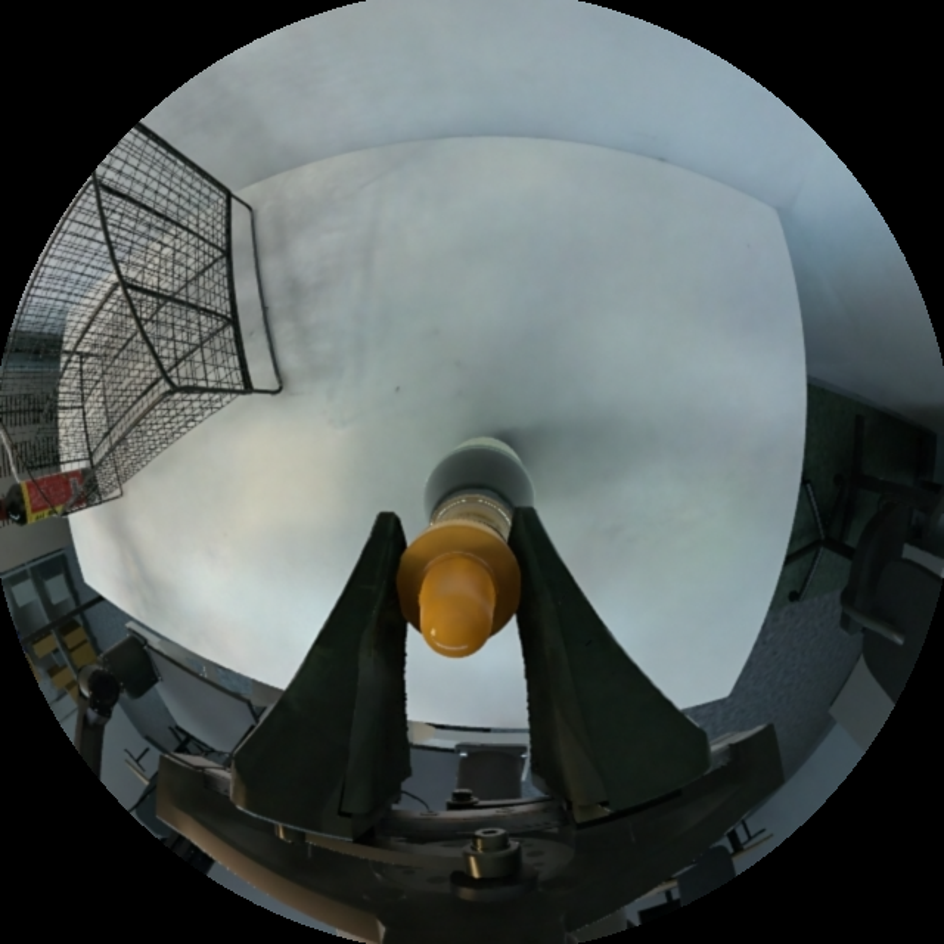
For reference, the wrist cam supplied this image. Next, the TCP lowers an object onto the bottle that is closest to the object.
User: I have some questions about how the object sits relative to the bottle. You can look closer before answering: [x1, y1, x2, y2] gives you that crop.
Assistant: [300, 400, 670, 770]
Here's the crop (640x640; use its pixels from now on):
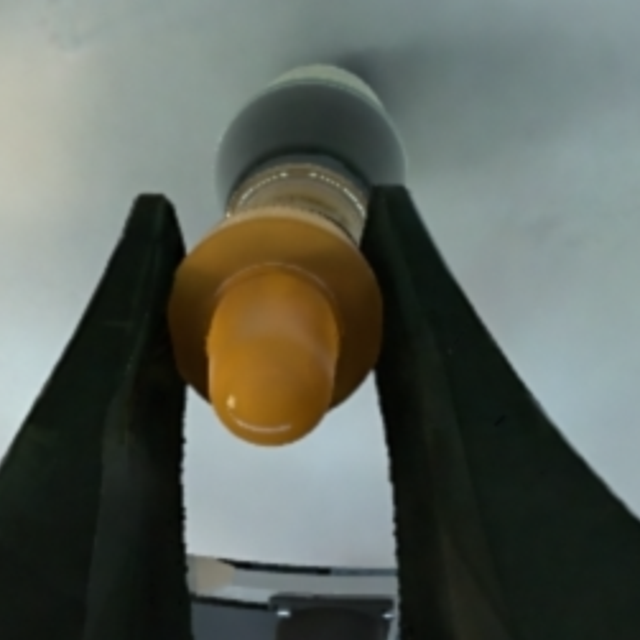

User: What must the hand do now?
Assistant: Tilt the object's rear end 2° left and 14° away from the camera, pivoting on its leading end. Shift the object 1.9 mm right and 1.9 mm towards the camera. Then push it straight on.
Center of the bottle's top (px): [292, 276]
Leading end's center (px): [276, 296]
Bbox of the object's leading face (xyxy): [183, 203, 369, 382]
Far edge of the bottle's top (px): [278, 338]
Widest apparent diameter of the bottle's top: 147 px
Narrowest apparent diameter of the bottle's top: 132 px
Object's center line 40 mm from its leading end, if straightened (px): [237, 458]
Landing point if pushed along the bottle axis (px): [279, 283]
